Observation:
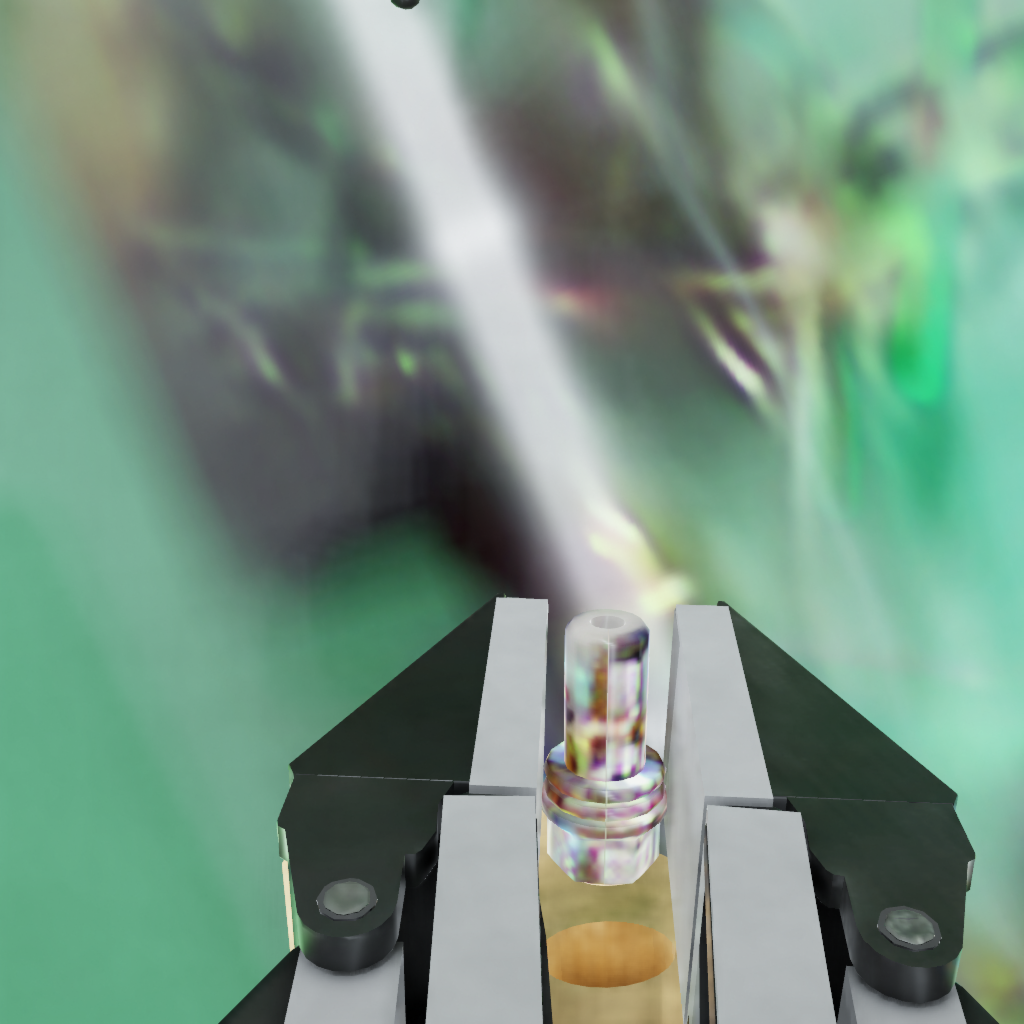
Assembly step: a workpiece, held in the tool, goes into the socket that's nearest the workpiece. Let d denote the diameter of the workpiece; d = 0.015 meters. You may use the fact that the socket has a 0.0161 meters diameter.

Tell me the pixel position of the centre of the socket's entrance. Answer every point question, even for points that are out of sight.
[606, 952]

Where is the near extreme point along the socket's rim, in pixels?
[608, 987]

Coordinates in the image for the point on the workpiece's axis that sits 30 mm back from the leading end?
[607, 630]

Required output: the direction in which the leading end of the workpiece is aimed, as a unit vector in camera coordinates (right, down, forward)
[0.00, 0.96, 0.29]

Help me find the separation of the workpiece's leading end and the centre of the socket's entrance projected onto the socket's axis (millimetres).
9.5 mm

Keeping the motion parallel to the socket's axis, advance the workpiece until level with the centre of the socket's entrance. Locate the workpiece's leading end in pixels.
[607, 934]

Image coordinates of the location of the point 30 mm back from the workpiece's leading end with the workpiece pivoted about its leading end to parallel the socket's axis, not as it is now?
[587, 617]

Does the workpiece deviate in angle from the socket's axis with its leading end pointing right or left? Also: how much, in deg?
Left, 4°

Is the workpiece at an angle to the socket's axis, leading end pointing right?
No

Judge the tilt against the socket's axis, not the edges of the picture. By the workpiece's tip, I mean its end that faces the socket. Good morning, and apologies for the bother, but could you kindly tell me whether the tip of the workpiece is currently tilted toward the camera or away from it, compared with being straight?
Away

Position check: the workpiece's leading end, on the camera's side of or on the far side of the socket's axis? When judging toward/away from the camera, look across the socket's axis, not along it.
Far side
